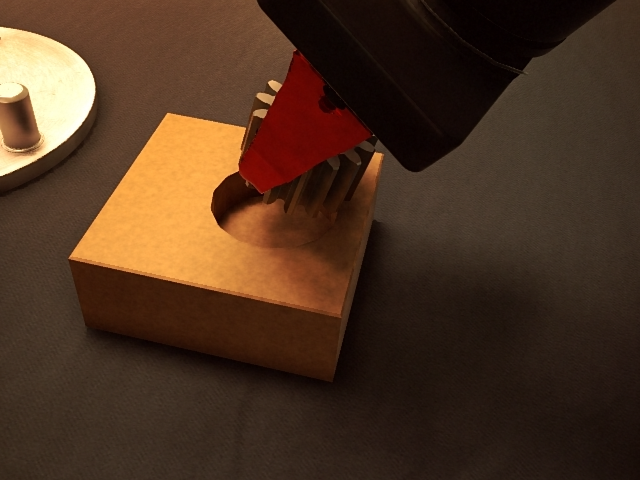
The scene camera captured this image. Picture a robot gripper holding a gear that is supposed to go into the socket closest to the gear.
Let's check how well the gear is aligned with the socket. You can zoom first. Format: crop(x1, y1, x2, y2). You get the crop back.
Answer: crop(160, 70, 460, 370)
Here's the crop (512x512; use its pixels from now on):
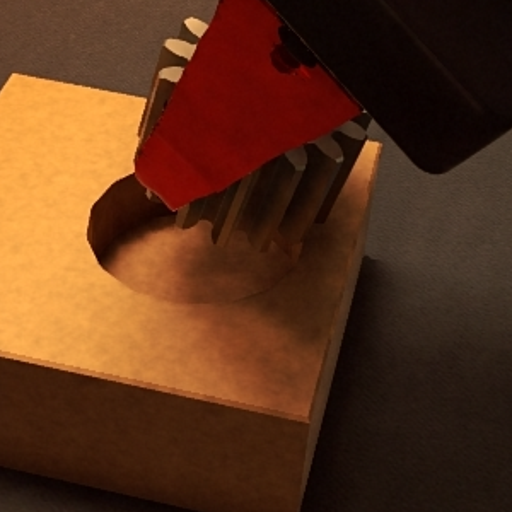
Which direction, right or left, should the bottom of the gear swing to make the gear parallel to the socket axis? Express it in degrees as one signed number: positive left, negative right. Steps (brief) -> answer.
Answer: Bottom at (235, 170)
10 mm back along its center line: (248, 137)
If it were straight, that would be at (237, 131)
The difference has a component of 10.7 px right
At about 5.03 px/mm, that's 10.7 / 5.03 = 2.1 mm
Its rear end leans asin(2.1 / 10) = 12° that way, so its bottom points left
=> -12
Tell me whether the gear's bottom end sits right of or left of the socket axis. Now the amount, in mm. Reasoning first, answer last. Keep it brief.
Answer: Bottom at (235, 170), socket at (196, 227)
Gap along the axis ≈ 8.1 mm
Pushed straight in, it lands at (233, 201)
Its miss has a component of 35.7 px right
Scale that way ≈ 4.84 px/mm
Offset = 35.7 / 4.84 = 7.4 mm
=> 7.4 mm right
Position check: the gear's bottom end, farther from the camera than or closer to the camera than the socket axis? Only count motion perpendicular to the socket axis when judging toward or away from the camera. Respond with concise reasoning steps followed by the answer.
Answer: Bottom at (235, 170), socket at (196, 227)
Gap along the axis ≈ 8.1 mm
Pushed straight in, it lands at (233, 201)
Its miss has a component of 28.6 px farther from the camera
Scale that way ≈ 3.16 px/mm
Offset = 28.6 / 3.16 = 9.1 mm
=> farther
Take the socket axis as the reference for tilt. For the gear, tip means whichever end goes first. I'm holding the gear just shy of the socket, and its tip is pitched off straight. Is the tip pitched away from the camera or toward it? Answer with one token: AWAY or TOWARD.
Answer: AWAY
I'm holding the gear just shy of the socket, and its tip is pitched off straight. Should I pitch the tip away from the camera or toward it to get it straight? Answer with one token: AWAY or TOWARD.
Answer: TOWARD
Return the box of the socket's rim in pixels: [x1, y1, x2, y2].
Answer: [87, 161, 304, 304]
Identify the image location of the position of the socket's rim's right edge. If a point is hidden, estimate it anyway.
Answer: (304, 233)
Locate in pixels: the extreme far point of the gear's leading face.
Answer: (240, 99)
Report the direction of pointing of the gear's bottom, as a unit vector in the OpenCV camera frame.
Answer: [-0.28, 0.58, 0.76]
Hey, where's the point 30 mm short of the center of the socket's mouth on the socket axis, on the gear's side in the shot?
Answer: (200, 107)
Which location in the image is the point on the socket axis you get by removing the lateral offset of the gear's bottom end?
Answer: (197, 197)
